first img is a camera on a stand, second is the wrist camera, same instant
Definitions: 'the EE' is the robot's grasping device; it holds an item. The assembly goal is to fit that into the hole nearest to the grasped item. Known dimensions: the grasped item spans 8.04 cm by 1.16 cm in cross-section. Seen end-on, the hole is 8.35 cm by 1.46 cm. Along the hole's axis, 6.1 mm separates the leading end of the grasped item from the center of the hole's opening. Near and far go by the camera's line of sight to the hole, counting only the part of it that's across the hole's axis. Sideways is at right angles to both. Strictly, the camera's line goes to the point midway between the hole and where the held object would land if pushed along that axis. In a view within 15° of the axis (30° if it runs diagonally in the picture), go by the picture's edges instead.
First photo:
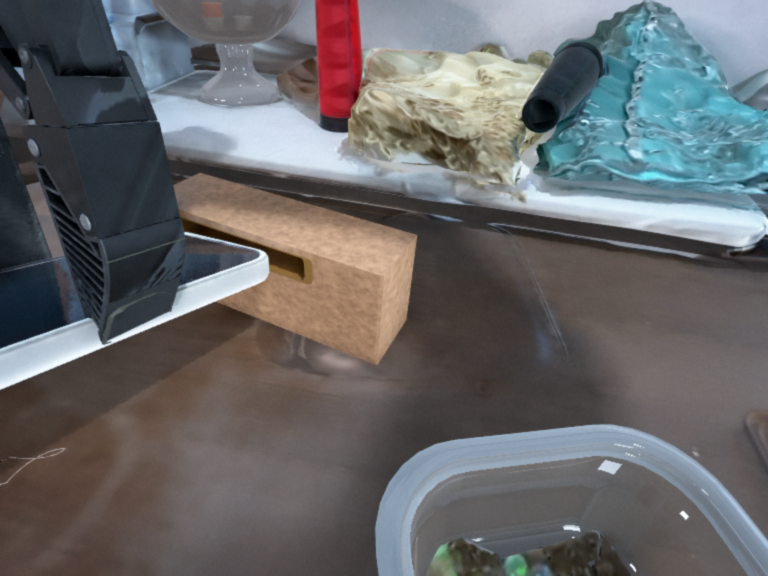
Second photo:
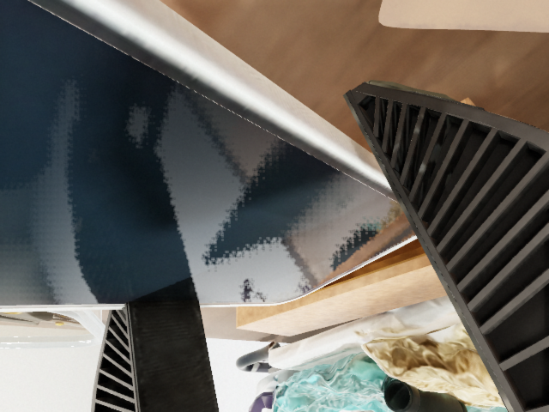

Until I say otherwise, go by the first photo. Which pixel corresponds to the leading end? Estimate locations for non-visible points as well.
[225, 250]

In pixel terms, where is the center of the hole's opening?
[238, 248]

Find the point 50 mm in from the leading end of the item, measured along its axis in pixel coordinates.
[132, 278]

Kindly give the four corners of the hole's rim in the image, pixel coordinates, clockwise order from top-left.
[176, 216], [303, 258], [305, 282], [182, 239]

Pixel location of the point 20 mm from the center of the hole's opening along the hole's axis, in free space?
[212, 266]

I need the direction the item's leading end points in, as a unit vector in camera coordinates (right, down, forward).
[0.52, -0.32, 0.79]

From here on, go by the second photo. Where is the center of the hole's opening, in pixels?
[356, 259]

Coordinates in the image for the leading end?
[354, 257]

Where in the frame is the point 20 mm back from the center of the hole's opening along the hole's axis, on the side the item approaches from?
[326, 248]

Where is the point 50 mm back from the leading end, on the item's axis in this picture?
[284, 244]

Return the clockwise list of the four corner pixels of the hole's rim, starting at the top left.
[288, 271], [442, 207], [453, 243], [290, 299]

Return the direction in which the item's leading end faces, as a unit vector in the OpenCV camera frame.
[0.60, 0.19, 0.78]

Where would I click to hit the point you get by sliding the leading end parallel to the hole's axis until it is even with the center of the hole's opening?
[362, 260]

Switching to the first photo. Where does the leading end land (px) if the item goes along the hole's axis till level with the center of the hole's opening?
[233, 244]

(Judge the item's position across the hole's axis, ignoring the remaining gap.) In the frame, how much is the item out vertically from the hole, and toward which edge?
3.0 mm, toward the top edge

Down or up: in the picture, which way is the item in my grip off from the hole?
up

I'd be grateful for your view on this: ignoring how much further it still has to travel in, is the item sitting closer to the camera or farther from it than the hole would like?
farther

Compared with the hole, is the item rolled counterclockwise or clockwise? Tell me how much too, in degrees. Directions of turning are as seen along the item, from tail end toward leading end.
counterclockwise, 9.4°

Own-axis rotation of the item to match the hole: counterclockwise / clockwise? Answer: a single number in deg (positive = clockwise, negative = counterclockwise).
9.4

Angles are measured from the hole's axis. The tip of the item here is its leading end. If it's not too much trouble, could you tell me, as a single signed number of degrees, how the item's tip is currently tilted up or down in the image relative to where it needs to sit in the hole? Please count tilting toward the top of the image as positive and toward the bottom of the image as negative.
-14.3°
